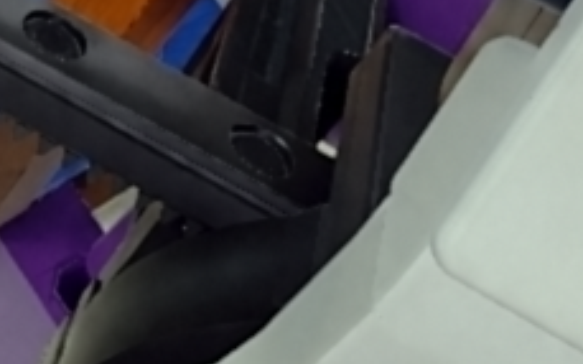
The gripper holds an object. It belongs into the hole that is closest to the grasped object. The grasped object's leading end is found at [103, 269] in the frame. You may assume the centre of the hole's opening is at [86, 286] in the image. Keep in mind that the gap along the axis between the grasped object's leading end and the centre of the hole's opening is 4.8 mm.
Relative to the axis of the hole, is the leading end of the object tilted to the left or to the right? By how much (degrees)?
Unclear from this view: probably between 34° left and 8° right. I'd look again from closer, or from another side.
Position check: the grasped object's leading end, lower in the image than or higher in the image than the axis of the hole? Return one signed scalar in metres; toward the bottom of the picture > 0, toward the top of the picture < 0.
-0.0024
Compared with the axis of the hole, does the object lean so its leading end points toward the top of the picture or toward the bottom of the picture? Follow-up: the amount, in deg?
Unclear from this view: probably between 29° up and 13° down. I'd look again from closer, or from another side.
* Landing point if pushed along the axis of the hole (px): [97, 275]
